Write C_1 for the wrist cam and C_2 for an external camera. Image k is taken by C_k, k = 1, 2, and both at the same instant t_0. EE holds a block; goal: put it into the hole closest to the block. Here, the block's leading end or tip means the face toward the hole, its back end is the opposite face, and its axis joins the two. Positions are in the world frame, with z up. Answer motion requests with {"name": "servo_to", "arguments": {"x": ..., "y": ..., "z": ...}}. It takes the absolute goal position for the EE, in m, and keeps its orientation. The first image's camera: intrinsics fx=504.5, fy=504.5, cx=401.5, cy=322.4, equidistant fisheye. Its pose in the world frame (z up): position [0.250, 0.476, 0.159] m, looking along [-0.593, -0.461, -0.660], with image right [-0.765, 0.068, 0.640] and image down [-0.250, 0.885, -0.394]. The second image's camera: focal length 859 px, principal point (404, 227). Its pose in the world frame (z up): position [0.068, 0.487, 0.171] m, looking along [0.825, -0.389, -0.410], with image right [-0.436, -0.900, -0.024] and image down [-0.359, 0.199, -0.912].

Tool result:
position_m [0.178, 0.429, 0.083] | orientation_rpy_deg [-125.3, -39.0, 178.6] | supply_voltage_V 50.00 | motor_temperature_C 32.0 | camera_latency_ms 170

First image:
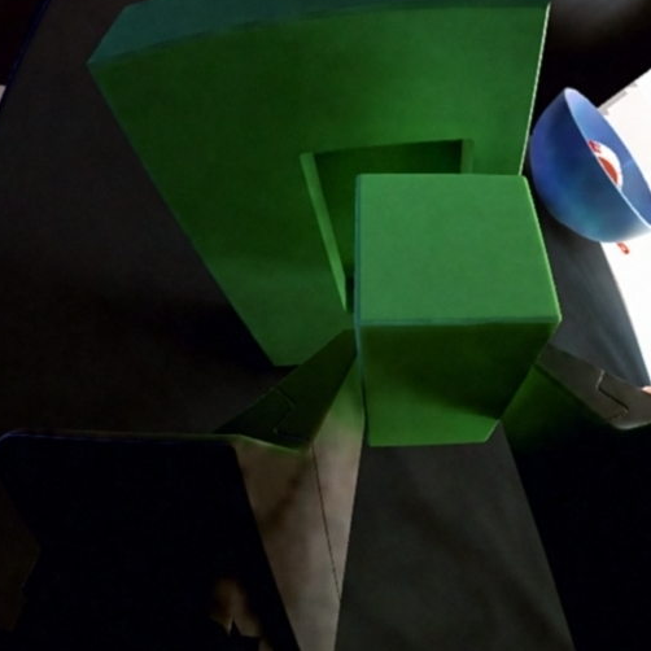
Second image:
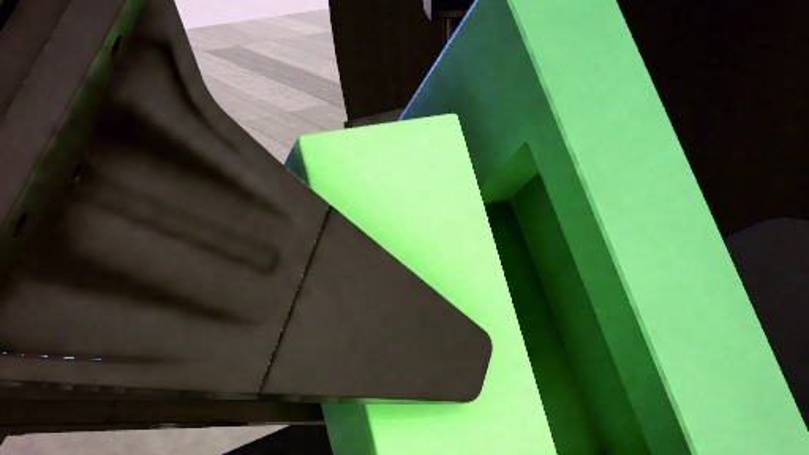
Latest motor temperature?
32.0 C

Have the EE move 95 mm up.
{"name": "servo_to", "arguments": {"x": 0.178, "y": 0.429, "z": 0.178}}

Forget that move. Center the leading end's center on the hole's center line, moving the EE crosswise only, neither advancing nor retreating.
{"name": "servo_to", "arguments": {"x": 0.177, "y": 0.429, "z": 0.072}}
